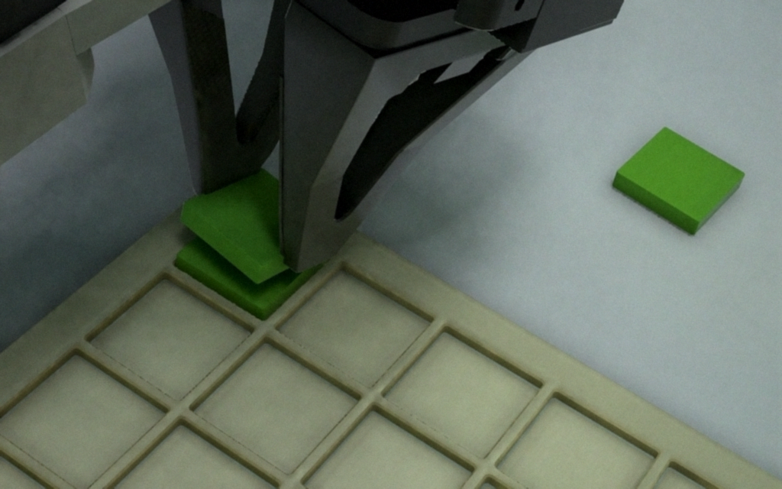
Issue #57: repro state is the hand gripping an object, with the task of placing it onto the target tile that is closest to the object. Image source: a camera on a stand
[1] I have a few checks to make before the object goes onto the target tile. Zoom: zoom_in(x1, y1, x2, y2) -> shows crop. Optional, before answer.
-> zoom_in(100, 70, 370, 340)
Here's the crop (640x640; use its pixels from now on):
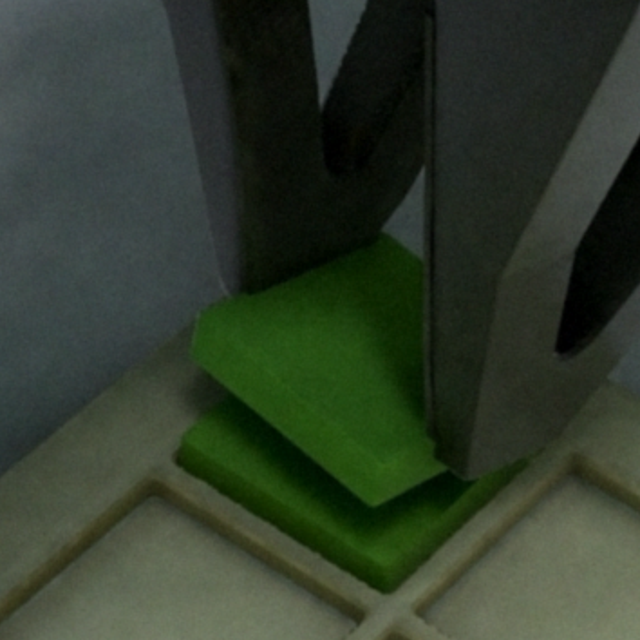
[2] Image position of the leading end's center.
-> [372, 385]
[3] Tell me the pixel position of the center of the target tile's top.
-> [363, 426]
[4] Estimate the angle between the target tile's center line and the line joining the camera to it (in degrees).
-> 43
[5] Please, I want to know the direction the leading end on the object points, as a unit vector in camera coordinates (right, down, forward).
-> [-0.26, 0.75, 0.61]
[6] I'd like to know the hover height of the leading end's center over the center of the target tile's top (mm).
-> 6.4
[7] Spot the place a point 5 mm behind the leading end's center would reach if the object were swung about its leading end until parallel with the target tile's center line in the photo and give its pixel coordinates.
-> [375, 349]
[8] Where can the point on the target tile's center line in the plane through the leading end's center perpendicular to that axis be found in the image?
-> [367, 381]
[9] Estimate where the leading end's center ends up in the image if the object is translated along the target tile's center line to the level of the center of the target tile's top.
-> [368, 431]
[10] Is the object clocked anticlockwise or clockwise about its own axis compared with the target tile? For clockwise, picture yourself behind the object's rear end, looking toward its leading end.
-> clockwise
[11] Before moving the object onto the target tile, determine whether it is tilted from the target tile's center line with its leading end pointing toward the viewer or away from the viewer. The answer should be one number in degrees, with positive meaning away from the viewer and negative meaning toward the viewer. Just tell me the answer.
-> -8
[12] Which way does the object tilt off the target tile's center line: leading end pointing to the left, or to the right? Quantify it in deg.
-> 8° left
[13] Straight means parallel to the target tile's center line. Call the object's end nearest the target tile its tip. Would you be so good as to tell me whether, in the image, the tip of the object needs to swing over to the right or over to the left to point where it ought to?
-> It needs to swing 8° over to the right.
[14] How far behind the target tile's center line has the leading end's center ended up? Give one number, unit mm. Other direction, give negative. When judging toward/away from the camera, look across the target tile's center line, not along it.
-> -0.5
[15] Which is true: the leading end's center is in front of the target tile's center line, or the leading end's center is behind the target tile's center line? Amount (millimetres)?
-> 0.5 mm in front
